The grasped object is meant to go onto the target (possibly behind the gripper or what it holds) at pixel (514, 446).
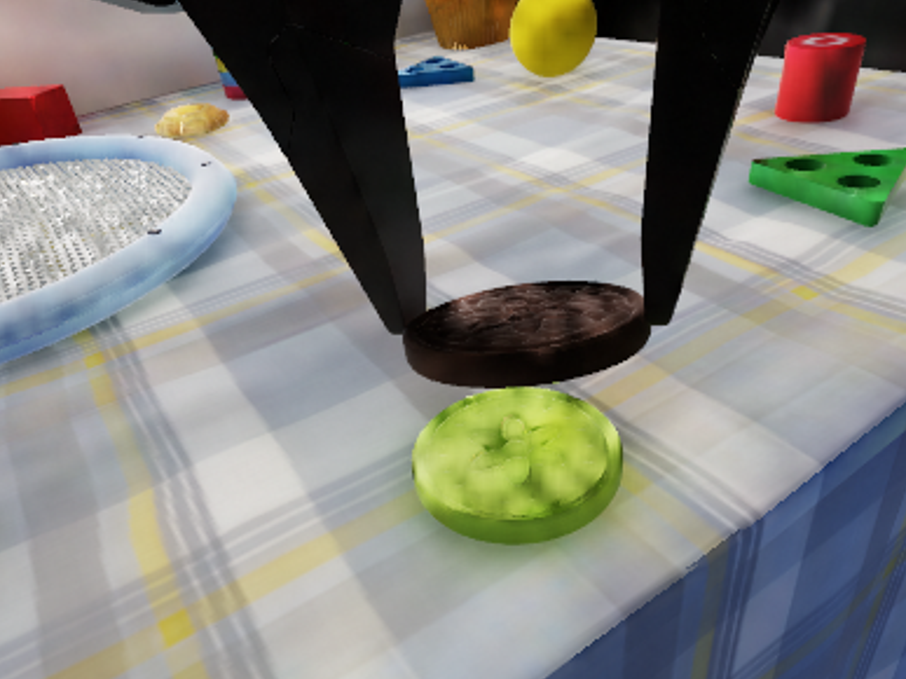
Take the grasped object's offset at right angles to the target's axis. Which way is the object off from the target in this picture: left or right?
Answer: right
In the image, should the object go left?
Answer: Yes
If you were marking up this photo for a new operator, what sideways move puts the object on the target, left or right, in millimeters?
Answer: Left, 2.7 mm
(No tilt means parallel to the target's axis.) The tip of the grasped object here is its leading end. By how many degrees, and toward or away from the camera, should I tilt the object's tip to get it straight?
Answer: 12 degrees, away from the camera.
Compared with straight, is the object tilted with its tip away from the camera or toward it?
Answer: It's tilted with its tip toward the camera.
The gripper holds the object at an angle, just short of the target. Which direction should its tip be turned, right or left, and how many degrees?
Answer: Left, 5 degrees
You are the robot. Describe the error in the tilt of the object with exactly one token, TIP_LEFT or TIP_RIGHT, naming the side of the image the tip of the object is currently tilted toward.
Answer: TIP_RIGHT
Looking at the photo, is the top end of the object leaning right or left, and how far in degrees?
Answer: Left, 5°
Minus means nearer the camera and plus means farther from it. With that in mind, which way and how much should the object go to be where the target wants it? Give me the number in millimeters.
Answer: +2.7 mm
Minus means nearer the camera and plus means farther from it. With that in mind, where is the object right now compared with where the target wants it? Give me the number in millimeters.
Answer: -2.7 mm
